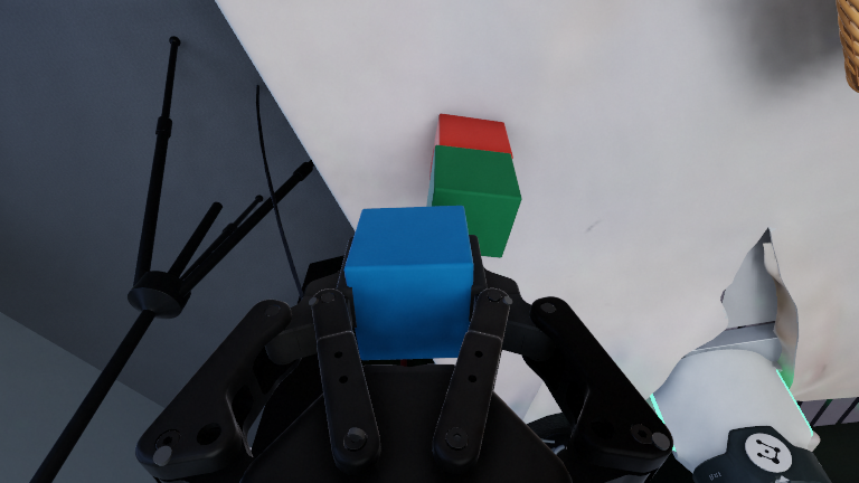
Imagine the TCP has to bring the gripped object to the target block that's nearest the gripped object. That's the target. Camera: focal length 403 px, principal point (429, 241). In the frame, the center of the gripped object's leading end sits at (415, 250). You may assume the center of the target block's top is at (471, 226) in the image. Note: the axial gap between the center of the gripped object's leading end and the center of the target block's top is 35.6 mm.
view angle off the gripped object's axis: 33.3°

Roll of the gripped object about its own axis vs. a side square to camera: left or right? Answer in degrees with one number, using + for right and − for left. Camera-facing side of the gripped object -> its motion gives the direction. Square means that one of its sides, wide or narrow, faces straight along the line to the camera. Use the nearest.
-5.6

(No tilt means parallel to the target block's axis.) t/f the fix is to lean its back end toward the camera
false

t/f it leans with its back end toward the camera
true
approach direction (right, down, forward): [0.01, -0.68, 0.73]

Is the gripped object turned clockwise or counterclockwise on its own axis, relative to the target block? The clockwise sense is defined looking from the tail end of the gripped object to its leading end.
counterclockwise

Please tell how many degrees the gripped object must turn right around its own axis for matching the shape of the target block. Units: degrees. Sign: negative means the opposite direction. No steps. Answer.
9.0
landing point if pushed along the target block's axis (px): (417, 206)
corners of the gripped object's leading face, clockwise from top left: (361, 207), (464, 204), (463, 287), (373, 290)

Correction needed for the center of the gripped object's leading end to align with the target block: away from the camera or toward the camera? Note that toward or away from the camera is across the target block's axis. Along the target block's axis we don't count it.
away

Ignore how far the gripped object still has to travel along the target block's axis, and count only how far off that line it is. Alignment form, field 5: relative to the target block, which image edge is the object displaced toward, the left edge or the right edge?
Left edge

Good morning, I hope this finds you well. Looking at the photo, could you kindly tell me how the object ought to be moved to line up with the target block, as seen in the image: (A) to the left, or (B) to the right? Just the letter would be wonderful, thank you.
B
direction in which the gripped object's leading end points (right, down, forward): [0.00, -0.53, 0.85]
